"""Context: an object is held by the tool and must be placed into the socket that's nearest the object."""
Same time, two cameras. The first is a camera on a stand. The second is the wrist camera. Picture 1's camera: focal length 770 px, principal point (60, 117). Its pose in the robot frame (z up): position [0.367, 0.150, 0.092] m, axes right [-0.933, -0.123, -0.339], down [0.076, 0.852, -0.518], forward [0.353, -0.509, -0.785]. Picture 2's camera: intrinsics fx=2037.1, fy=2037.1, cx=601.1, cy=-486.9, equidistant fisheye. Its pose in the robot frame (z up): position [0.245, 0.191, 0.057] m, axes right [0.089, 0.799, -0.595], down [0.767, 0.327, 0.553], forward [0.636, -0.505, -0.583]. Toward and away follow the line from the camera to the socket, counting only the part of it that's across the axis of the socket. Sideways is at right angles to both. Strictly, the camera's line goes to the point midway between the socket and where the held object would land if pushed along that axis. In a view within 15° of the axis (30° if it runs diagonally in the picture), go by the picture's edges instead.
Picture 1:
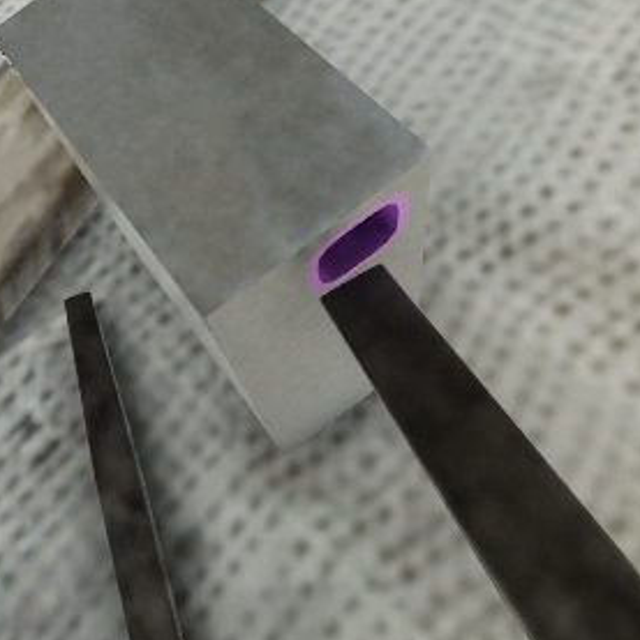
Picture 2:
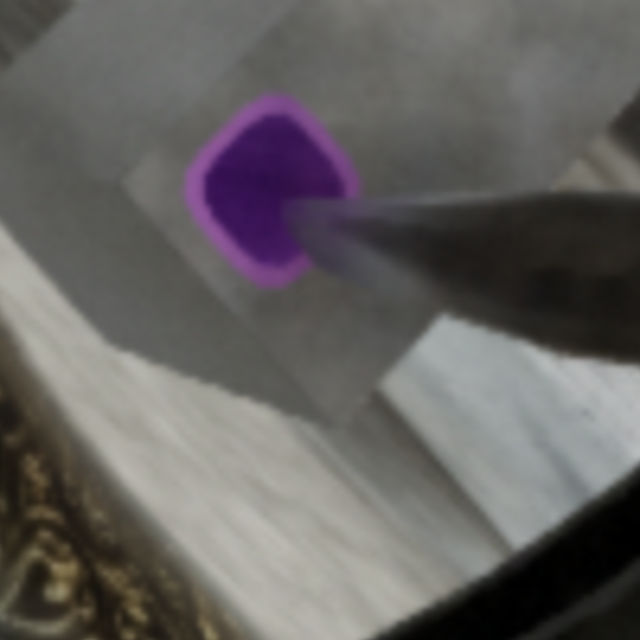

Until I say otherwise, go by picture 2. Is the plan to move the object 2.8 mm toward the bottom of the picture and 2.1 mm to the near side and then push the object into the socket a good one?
Not yet. That move goes the wrong way. Tilt the object's tail end 9° to the near side, pivoting on its leading end. Shift the object 2.8 mm toward the top of the picture and 2.1 mm to the near side. Then slide it straight in.
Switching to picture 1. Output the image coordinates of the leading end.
(350, 281)
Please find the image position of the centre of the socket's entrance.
(358, 244)
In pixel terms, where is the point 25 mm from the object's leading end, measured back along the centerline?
(548, 558)
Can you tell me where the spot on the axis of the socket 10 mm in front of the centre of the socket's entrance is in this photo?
(438, 326)
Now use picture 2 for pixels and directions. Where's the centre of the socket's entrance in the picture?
(274, 190)
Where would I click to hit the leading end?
(310, 237)
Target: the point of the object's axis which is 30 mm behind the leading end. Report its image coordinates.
(614, 275)
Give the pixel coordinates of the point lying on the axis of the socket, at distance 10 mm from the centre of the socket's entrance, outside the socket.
(340, 201)
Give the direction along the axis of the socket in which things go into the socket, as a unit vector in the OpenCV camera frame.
[-0.58, 0.21, 0.79]
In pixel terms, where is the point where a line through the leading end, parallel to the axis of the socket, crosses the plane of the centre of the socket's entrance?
(293, 233)
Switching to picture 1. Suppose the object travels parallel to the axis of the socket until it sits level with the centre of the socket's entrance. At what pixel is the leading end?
(330, 260)
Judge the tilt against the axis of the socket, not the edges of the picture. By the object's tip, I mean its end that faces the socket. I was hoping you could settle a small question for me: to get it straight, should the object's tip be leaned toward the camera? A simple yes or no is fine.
No
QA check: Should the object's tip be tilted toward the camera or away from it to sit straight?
The tip should be tilted 5° away from the camera.
